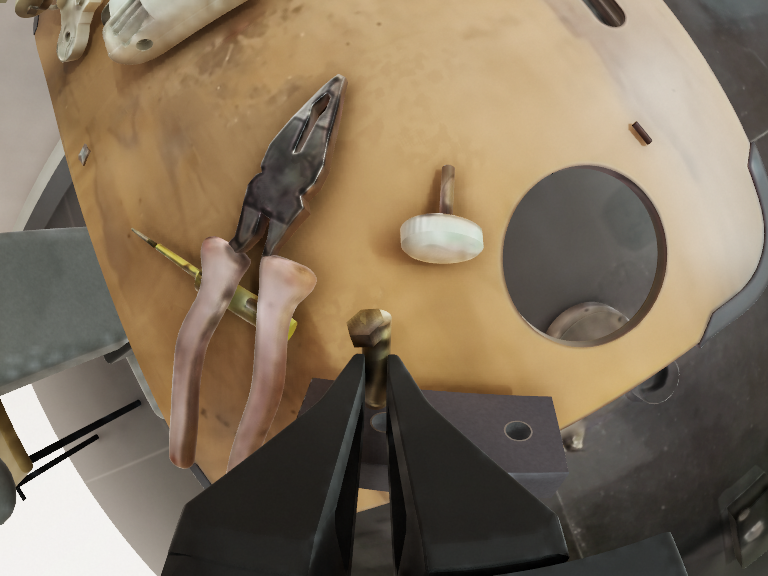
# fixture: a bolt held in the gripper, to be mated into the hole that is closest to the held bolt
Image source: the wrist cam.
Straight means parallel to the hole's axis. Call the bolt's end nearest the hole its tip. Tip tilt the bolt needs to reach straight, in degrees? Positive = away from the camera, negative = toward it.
-4°

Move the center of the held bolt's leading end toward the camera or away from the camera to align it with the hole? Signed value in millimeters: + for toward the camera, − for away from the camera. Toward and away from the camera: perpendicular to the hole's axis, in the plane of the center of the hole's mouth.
1.9

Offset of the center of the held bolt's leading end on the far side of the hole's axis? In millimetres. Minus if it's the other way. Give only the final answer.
1.9

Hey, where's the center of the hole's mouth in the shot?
[385, 422]

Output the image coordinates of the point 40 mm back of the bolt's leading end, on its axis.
[373, 317]

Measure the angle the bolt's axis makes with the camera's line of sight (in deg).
36 degrees

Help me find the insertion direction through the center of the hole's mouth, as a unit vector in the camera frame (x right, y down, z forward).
[0.00, 0.85, 0.53]

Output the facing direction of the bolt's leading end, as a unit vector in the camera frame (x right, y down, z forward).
[0.00, 0.81, 0.59]

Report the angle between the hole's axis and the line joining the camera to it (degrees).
38 degrees

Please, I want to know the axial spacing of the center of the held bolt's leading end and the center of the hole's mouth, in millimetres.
8.7 mm

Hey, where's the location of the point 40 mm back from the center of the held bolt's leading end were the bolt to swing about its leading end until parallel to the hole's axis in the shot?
[374, 310]

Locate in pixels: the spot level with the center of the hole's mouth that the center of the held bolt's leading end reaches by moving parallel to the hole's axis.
[375, 418]
